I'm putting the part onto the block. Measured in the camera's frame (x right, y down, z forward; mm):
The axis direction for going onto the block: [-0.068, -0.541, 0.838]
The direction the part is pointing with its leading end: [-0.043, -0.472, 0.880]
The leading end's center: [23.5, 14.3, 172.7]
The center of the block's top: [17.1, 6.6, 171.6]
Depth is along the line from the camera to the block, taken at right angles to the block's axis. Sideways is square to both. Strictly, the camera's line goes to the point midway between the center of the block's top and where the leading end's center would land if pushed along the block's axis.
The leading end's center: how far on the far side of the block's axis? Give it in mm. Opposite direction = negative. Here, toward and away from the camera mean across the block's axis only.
+8
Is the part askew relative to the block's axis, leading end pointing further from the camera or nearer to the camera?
Further
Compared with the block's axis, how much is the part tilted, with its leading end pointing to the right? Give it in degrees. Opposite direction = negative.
0
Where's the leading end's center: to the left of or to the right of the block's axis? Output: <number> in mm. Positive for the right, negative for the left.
+4
